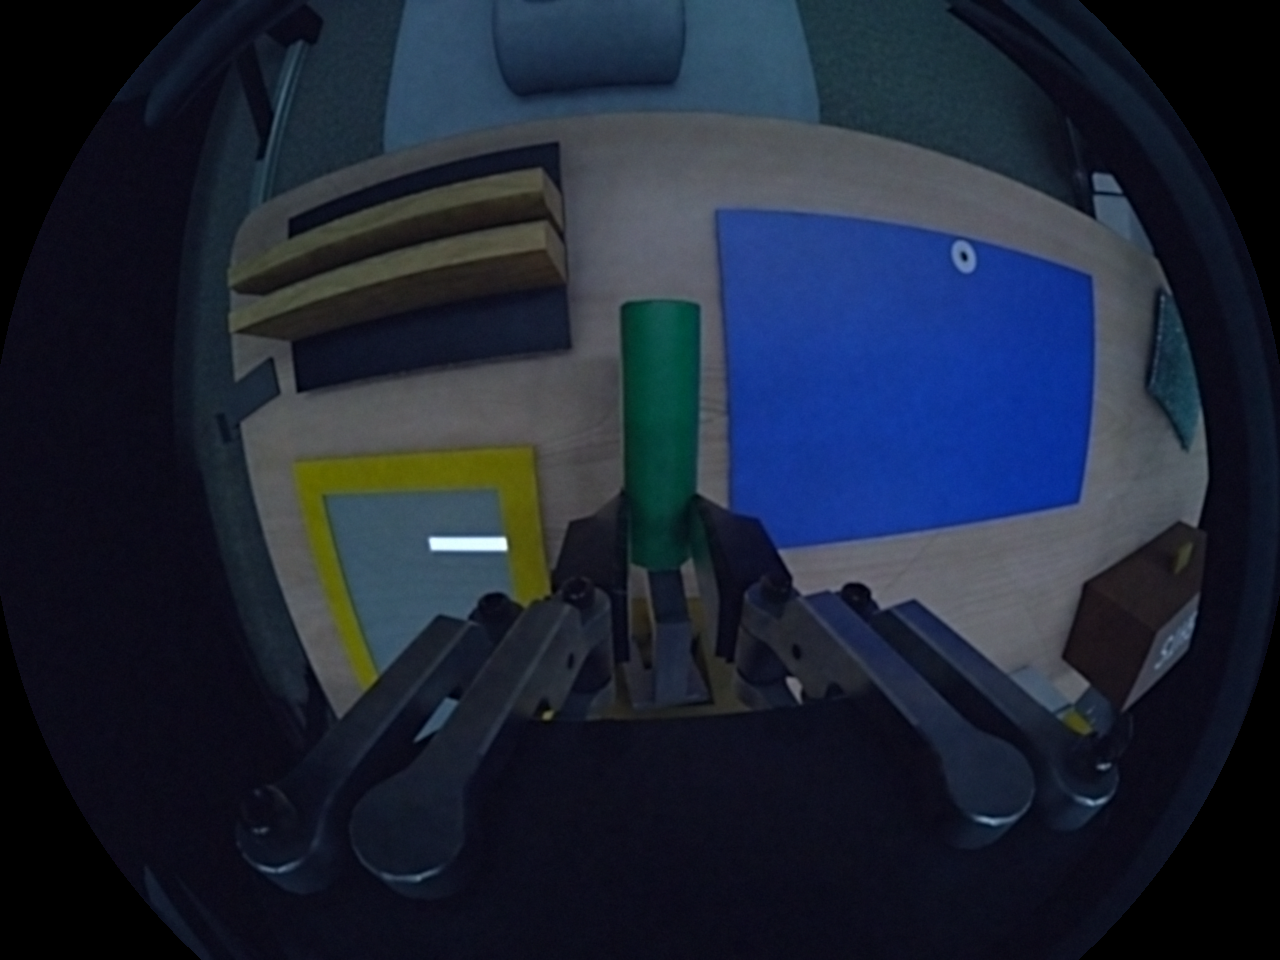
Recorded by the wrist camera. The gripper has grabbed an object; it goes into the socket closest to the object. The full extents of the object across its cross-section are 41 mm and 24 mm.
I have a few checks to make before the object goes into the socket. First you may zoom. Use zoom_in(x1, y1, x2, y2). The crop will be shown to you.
zoom_in(370, 170, 1030, 830)
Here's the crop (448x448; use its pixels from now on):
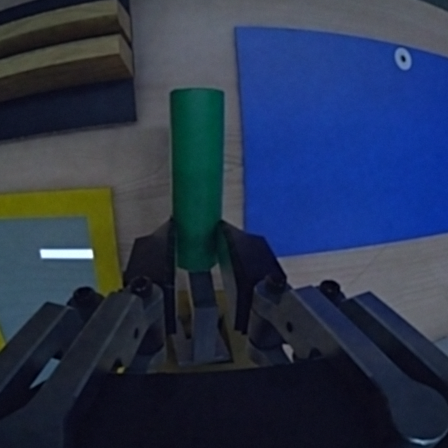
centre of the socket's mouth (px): (204,336)
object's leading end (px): (194,336)
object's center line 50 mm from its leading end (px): (196,247)
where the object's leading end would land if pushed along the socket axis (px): (194,339)
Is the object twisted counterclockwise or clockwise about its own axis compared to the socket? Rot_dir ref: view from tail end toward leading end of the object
counterclockwise
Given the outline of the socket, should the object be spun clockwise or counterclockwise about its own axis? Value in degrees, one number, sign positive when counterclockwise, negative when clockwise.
-10
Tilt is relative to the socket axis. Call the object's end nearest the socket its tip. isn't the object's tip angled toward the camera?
no
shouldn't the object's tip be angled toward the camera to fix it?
yes
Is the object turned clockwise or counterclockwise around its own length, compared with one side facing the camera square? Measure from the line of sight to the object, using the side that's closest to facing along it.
counterclockwise
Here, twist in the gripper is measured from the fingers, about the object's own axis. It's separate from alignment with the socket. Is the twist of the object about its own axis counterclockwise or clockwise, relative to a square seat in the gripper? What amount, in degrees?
counterclockwise, 10°
